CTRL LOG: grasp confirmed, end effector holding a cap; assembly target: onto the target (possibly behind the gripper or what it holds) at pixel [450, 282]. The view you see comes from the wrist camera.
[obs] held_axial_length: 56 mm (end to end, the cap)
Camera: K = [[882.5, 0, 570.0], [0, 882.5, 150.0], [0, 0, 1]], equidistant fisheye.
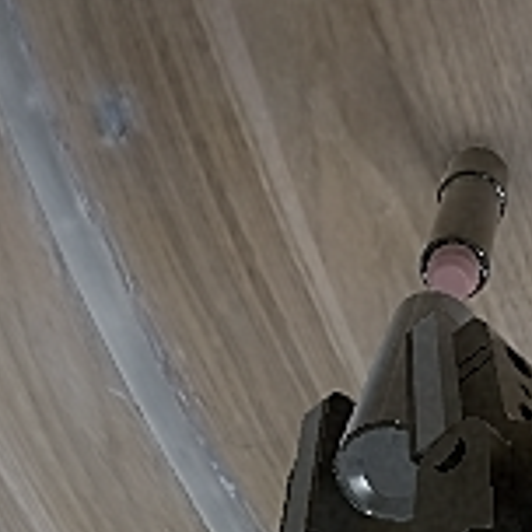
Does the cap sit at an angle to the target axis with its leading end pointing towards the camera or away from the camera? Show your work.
If it were straight, the cap would be seen about 31° from end-on
It's seen about 23° from end-on
Its back end leans 31 - 23 = 8° towards the camera, so its leading end points away from the camera
Answer: Away

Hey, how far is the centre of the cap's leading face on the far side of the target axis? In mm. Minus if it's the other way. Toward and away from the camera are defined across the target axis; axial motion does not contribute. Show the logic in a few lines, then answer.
Leading end at [434, 332], target at [450, 282]
Gap along the axis ≈ 13.1 mm
Pushed straight on, it lands at [441, 303]
Its miss has a component of 22.7 px away from the camera
Scale that way ≈ 4.02 px/mm
Offset = 22.7 / 4.02 = 5.6 mm
Answer: 5.6

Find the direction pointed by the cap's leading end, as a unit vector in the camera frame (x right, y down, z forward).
[-0.04, -0.19, 0.98]

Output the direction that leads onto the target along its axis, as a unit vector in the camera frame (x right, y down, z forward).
[-0.01, -0.31, 0.95]
